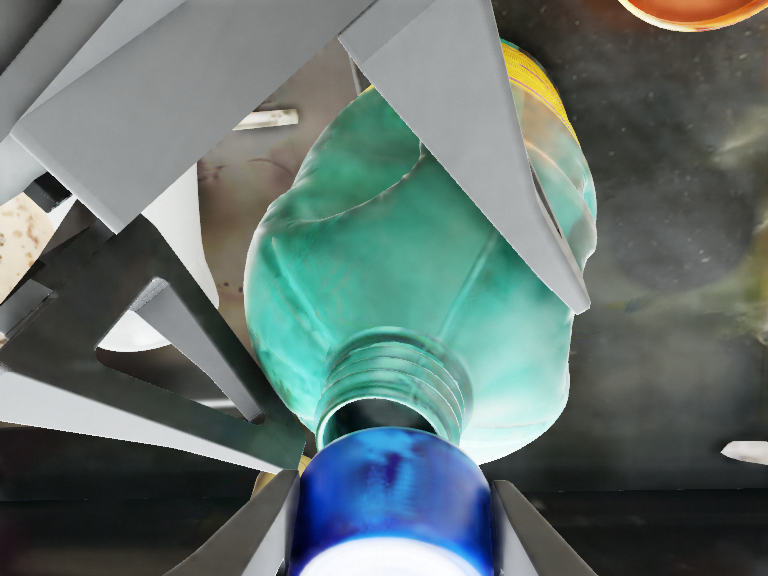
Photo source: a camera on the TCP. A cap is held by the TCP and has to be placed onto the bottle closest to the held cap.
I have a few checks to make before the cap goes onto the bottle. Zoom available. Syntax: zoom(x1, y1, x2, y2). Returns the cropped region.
zoom(230, 236, 570, 576)
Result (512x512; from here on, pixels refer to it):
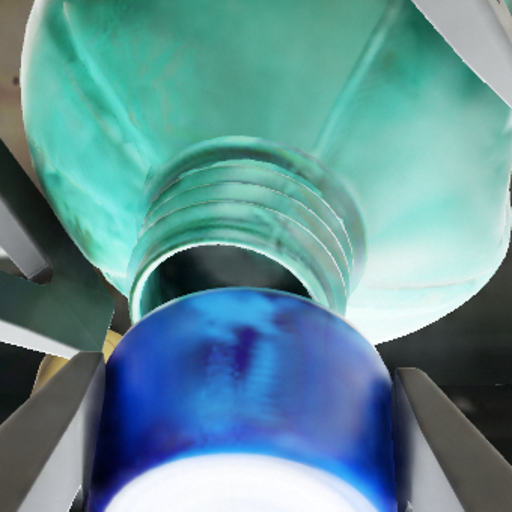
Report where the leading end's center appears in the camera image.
(246, 394)
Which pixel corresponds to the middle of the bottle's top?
(227, 323)
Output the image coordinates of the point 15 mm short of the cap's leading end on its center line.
(242, 503)
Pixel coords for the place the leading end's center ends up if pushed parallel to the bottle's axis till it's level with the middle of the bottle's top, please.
(261, 327)
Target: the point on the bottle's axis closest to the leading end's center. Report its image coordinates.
(209, 388)
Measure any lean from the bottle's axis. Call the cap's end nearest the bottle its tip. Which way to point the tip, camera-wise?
Away from the camera.
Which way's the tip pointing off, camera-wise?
Toward the camera.
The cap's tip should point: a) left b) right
b
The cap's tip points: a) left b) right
a
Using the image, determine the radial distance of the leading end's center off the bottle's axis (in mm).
4 mm
